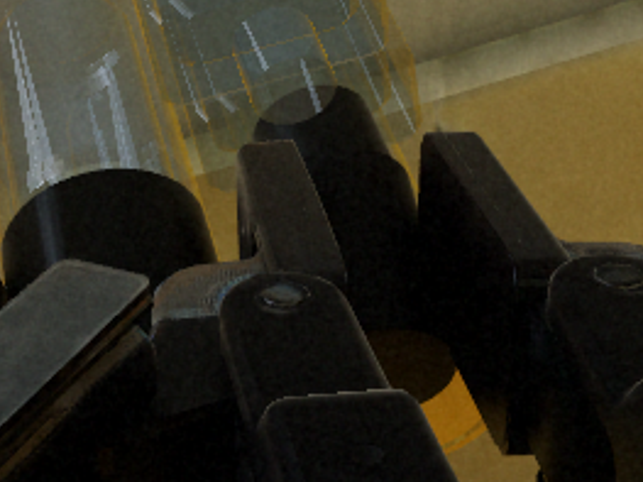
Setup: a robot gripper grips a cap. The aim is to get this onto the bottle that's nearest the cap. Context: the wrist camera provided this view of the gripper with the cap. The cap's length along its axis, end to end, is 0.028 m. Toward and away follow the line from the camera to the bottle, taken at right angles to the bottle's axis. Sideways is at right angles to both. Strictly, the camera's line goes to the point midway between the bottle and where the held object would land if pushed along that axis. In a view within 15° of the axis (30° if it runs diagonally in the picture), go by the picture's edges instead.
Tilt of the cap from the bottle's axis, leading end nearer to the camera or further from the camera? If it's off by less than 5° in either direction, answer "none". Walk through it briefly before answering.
Leading end at [338, 196]
20 mm back along its center line: [366, 323]
If it were straight, that would be at [385, 313]
The difference has a component of 3.9 px further from the camera
At about 5.04 px/mm, that's 3.9 / 5.04 = 0.8 mm
Its back end leans asin(0.8 / 20) = 2° that way, so its leading end points nearer to the camera
Answer: none
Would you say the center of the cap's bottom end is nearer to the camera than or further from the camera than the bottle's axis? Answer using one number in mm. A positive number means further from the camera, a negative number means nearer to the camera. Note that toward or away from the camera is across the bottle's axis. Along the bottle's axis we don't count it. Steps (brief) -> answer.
Leading end at [338, 196], bottle at [293, 91]
Gap along the axis ≈ 18.5 mm
Pushed straight on, it lands at [300, 105]
Its miss has a component of 15.4 px further from the camera
Scale that way ≈ 5.08 px/mm
Offset = 15.4 / 5.08 = 3.0 mm
Answer: +3.0
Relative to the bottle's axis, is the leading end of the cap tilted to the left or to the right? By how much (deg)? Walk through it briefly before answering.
Leading end at [338, 196]
20 mm back along its center line: [366, 323]
If it were straight, that would be at [385, 313]
The difference has a component of 21.9 px to the left
At about 8.32 px/mm, that's 21.9 / 8.32 = 2.6 mm
Its back end leans asin(2.6 / 20) = 7° that way, so its leading end points to the right
Answer: Right, 7°
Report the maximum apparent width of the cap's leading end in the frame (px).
147 px
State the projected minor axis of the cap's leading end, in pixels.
92 px
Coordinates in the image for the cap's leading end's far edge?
[355, 238]
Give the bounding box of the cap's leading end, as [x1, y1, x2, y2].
[265, 147, 410, 242]
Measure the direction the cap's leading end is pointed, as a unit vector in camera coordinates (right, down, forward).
[-0.05, -0.70, 0.72]
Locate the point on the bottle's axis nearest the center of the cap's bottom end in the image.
[330, 182]
